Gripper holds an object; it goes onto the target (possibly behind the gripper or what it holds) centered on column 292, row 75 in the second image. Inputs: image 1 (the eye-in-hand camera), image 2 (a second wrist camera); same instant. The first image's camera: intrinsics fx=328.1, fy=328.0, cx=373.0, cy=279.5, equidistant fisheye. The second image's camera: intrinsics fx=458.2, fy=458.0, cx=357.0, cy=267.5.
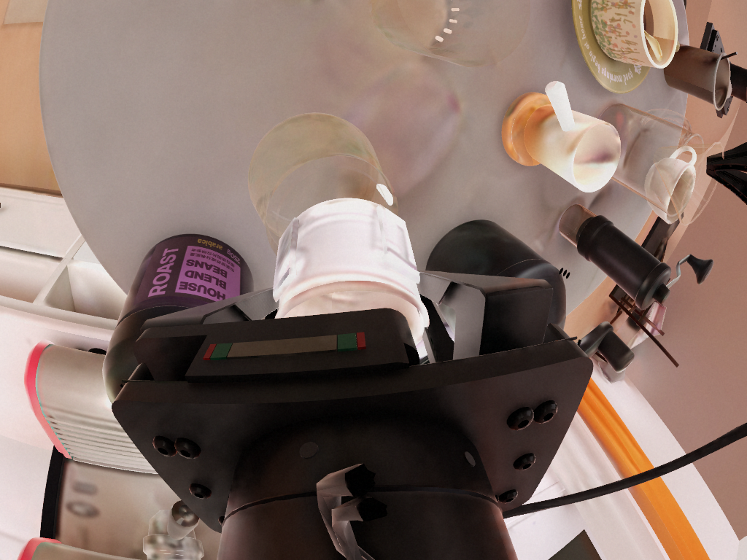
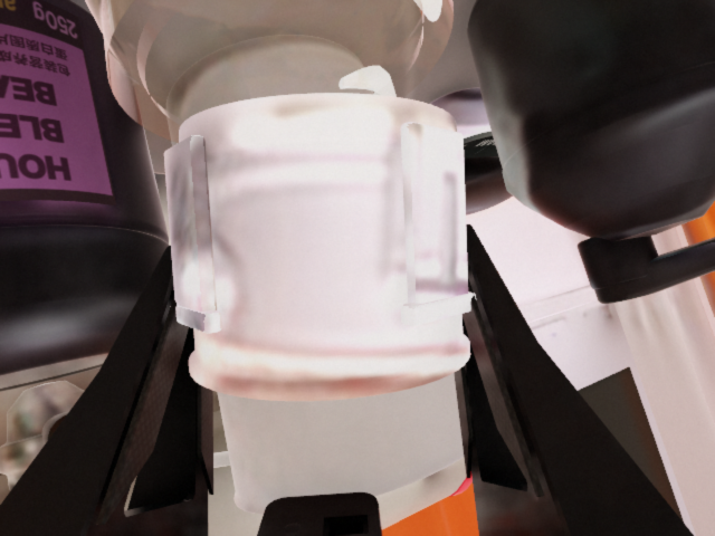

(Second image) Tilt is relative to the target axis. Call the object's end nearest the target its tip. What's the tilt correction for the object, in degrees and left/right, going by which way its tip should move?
13° left
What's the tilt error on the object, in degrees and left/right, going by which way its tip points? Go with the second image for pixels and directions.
13° right
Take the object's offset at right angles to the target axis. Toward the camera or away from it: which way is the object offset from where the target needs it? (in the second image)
Away
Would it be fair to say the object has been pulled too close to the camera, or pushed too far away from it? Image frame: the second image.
pushed
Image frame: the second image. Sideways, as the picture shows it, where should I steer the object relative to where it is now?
Further left
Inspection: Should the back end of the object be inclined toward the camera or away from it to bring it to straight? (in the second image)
The back end should be inclined 12° toward the camera.
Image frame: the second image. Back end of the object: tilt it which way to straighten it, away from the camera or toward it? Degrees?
Toward the camera, 12°
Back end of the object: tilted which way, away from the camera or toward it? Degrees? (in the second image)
Away from the camera, 12°
